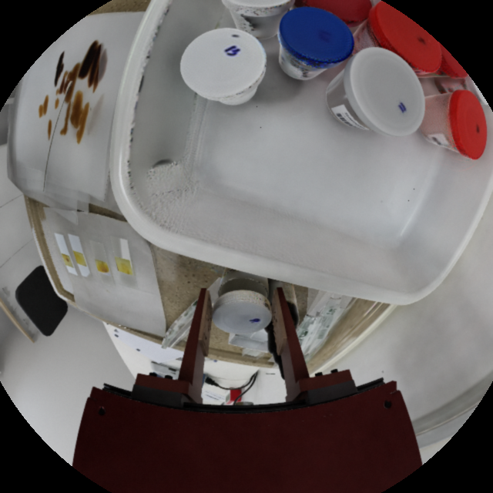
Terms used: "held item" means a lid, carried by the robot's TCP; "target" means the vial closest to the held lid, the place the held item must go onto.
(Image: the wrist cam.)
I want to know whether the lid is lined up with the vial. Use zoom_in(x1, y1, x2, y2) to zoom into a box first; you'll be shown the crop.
zoom_in(190, 250, 300, 360)
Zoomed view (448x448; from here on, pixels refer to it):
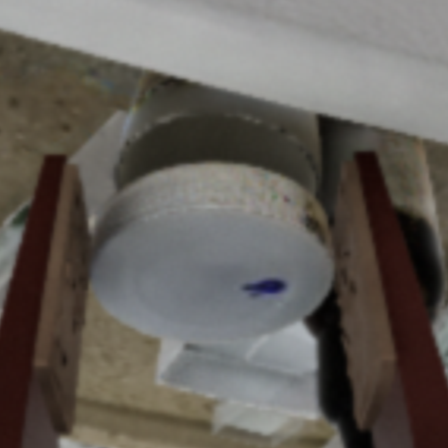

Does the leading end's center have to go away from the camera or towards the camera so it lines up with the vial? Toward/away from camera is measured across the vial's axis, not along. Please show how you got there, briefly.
Leading end at (210, 241), vial at (217, 189)
Gap along the axis ≈ 9.7 mm
Pushed straight on, it lands at (214, 202)
Its miss has a component of 13.4 px away from the camera
Scale that way ≈ 3.58 px/mm
Offset = 13.4 / 3.58 = 3.7 mm
Final answer: towards

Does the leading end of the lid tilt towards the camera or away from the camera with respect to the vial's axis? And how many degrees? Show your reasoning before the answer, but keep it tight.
Leading end at (210, 241)
10 mm back along its center line: (212, 286)
If it were straight, that would be at (206, 285)
The difference has a component of 0.9 px away from the camera
At about 3.36 px/mm, that's 0.9 / 3.36 = 0.3 mm
Its rear end leans asin(0.3 / 10) = 2° that way, so its leading end points towards the camera
Final answer: towards, 2°

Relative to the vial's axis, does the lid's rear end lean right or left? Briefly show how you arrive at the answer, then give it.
Leading end at (210, 241)
10 mm back along its center line: (212, 286)
If it were straight, that would be at (206, 285)
The difference has a component of 5.5 px right
At about 5.83 px/mm, that's 5.5 / 5.83 = 0.9 mm
Its rear end leans asin(0.9 / 10) = 5° that way, so its leading end points left
Final answer: right

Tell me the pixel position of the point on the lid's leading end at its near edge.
(218, 161)

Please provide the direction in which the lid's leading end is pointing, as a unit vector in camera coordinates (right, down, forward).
[-0.04, -0.56, 0.83]
